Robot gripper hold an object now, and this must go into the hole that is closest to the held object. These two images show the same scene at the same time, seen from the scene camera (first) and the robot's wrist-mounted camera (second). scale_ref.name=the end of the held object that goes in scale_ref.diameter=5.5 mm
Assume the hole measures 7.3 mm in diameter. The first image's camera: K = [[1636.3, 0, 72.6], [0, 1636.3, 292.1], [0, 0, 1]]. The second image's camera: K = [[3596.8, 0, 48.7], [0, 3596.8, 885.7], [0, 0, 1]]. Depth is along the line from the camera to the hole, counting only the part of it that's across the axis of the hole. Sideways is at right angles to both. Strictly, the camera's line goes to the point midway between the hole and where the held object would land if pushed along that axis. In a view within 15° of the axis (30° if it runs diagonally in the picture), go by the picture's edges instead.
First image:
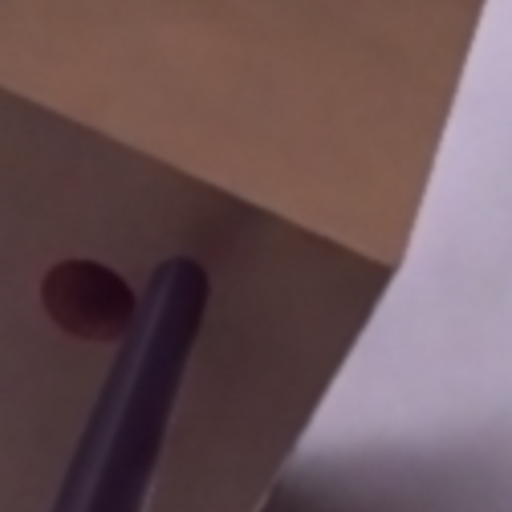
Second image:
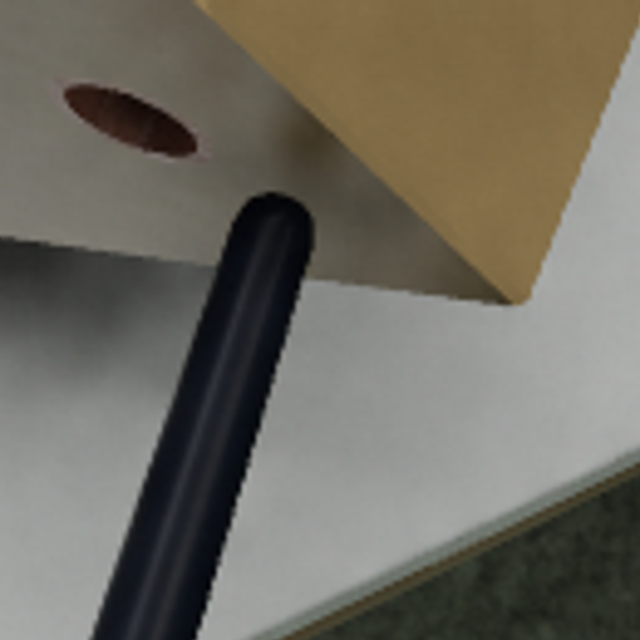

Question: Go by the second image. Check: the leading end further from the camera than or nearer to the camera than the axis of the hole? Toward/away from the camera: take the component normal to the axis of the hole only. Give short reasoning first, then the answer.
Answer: The second image: leading end at (284, 197), hole at (130, 121)
The first image: leading end at (184, 270), hole at (88, 301)
Let g be the gap along the axis, d the offset away from the second image's camera, and s the offset to the right in the second image
s ≈ 8.7 mm
In the second image it looks 0.5 mm out along the axis: 0.95 g + 0.31 d - 0.01 s = 0.5
In the first image it looks 4.7 mm across the axis (right is positive): 0.79 d + 0.61 s = 4.7
Solving: g = 0.9 mm, d = -0.8 mm
Answer: nearer

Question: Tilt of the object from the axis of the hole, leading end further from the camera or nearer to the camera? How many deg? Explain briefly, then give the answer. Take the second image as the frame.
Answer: Leading end at (284, 197)
10 mm back along its center line: (225, 381)
If it were straight, that would be at (211, 375)
The difference has a component of 1.3 px further from the camera
At about 5.24 px/mm, that's 1.3 / 5.24 = 0.2 mm
Its back end leans asin(0.2 / 10) = 1° that way, so its leading end points nearer to the camera
Answer: nearer, 1°

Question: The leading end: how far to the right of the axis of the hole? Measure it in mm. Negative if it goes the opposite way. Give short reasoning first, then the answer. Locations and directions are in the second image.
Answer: Leading end at (284, 197), hole at (130, 121)
Gap along the axis ≈ 0.8 mm
Pushed straight in, it lands at (290, 182)
Its miss has a component of 171.3 px to the right
Scale that way ≈ 19.67 px/mm
Offset = 171.3 / 19.67 = 8.7 mm
Answer: 8.7

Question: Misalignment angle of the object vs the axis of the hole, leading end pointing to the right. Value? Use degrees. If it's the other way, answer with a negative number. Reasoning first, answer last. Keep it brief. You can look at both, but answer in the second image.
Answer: Leading end at (284, 197)
10 mm back along its center line: (225, 381)
If it were straight, that would be at (211, 375)
The difference has a component of 15.6 px to the right
At about 19.8 px/mm, that's 15.6 / 19.8 = 0.8 mm
Its back end leans asin(0.8 / 10) = 5° that way, so its leading end points to the left
Answer: -5
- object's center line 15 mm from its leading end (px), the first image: (135, 407)
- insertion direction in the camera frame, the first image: [0.33, -0.57, 0.75]
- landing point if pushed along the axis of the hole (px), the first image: (187, 263)
